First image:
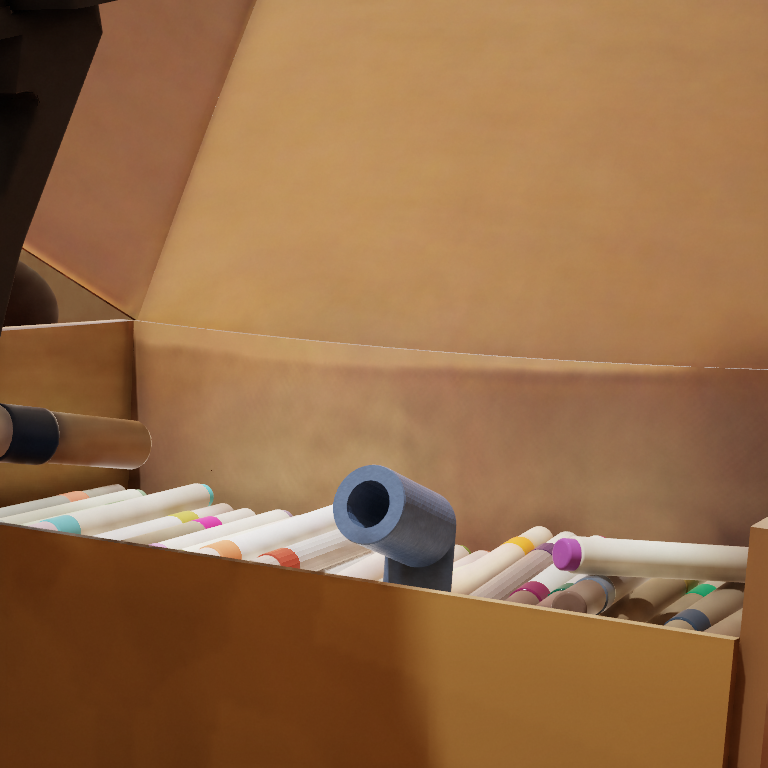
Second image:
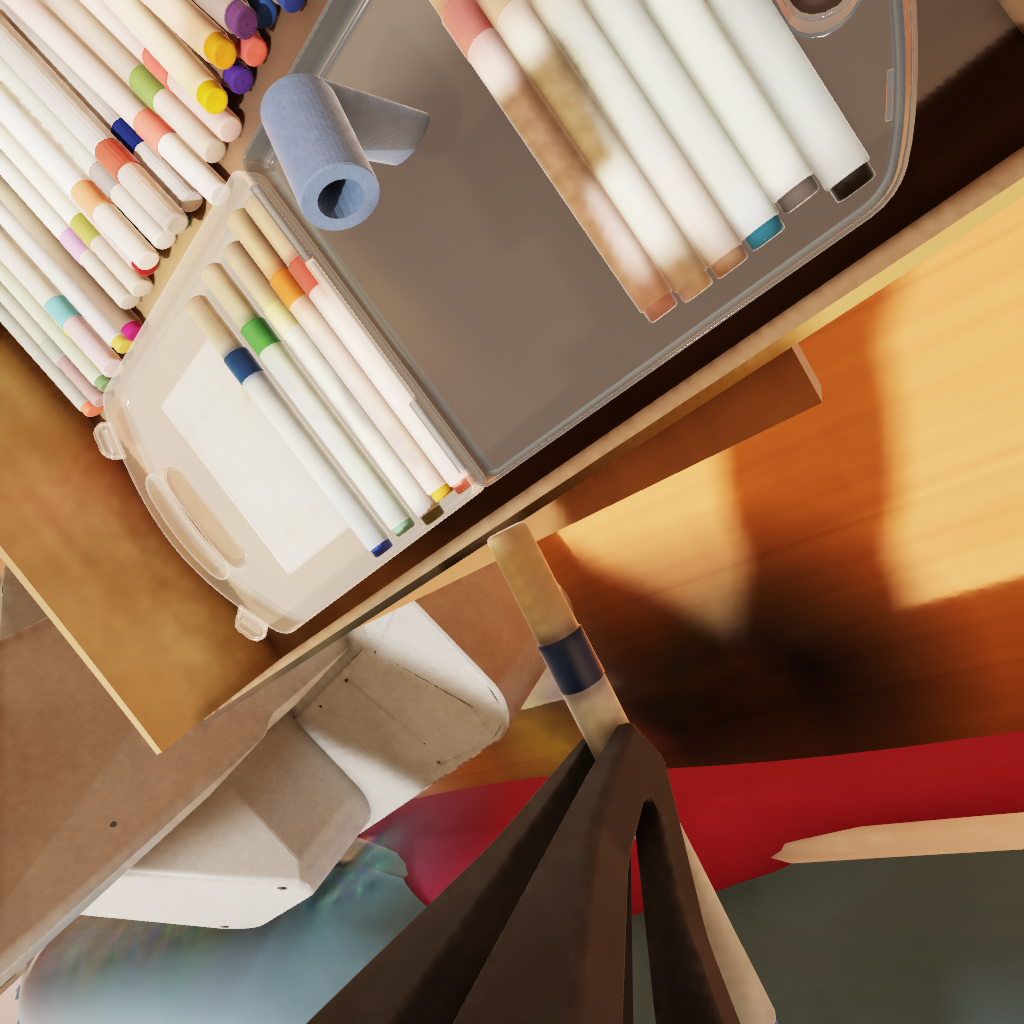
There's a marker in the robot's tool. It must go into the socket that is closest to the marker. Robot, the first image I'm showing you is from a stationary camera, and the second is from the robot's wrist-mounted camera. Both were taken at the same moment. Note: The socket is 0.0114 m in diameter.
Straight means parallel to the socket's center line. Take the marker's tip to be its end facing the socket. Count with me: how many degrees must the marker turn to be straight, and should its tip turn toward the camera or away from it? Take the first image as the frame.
4 degrees, away from the camera.
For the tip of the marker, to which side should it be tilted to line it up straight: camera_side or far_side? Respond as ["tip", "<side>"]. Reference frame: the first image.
["tip", "far_side"]
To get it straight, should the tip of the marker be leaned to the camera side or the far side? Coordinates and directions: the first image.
Lean it 4° to the far side.
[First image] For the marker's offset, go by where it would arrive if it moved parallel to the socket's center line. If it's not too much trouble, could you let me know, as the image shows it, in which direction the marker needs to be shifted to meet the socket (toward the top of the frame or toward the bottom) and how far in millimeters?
Toward the top of the frame, 8.9 mm
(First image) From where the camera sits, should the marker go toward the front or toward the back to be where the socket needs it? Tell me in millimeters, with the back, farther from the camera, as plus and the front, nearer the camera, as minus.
-2.1 mm
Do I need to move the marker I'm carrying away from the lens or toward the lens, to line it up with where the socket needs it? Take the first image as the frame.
I need to move it toward the lens.
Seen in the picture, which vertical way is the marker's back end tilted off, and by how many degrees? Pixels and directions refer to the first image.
Down, 13°
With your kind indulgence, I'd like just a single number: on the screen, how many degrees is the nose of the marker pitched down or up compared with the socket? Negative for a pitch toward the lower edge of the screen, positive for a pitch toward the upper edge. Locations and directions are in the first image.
+13°
